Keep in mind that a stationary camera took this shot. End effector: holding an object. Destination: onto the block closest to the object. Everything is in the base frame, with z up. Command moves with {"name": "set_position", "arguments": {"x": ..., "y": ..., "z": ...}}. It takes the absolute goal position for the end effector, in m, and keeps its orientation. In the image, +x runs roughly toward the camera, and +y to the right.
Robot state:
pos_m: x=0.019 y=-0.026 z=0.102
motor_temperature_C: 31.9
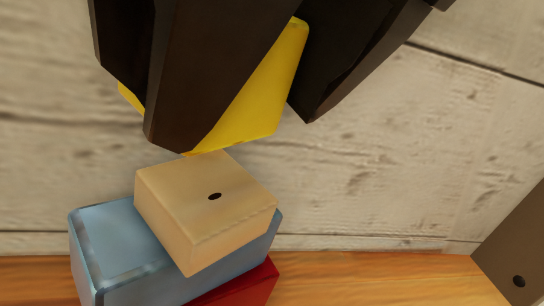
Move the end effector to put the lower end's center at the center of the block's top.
{"name": "set_position", "arguments": {"x": 0.020, "y": -0.019, "z": 0.082}}

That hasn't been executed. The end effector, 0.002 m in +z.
{"name": "set_position", "arguments": {"x": 0.019, "y": -0.026, "z": 0.104}}
